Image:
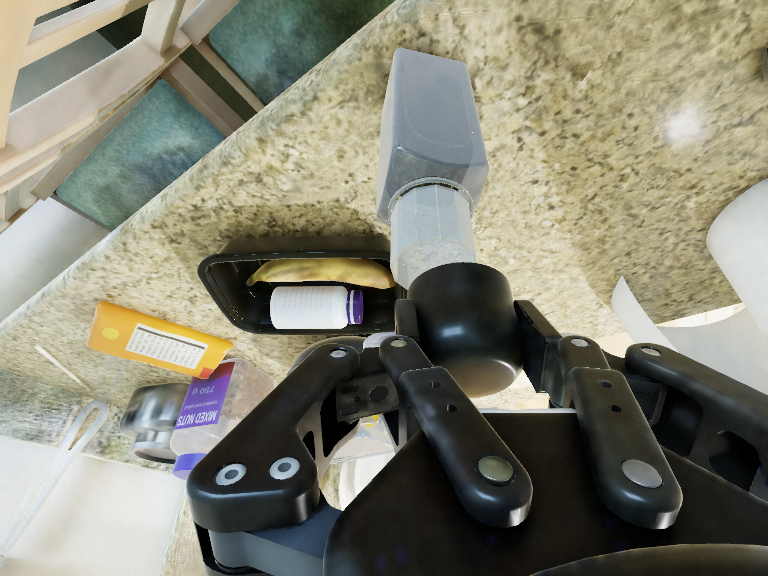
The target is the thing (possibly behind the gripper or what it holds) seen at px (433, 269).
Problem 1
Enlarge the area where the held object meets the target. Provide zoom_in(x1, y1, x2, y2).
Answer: zoom_in(330, 180, 560, 410)
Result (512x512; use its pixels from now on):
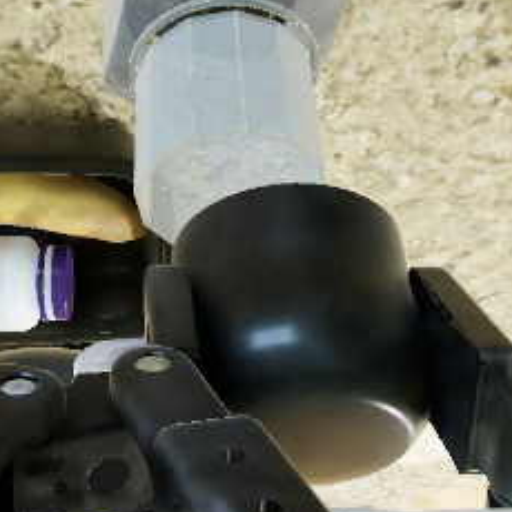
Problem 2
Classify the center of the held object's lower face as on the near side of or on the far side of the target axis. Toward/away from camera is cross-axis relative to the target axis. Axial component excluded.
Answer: far side
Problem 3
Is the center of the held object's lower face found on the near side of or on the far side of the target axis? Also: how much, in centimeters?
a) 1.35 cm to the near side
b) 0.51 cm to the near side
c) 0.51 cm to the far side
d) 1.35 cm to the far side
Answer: c
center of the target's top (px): (231, 198)
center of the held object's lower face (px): (285, 258)
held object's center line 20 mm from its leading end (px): (293, 342)
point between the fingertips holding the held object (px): (289, 309)
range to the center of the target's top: 18.5 cm
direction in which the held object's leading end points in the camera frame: [0.04, -0.79, 0.61]
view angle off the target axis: 50 degrees
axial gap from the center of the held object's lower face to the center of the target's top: 1.29 cm
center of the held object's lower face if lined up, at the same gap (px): (234, 247)
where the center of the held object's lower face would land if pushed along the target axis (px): (279, 209)
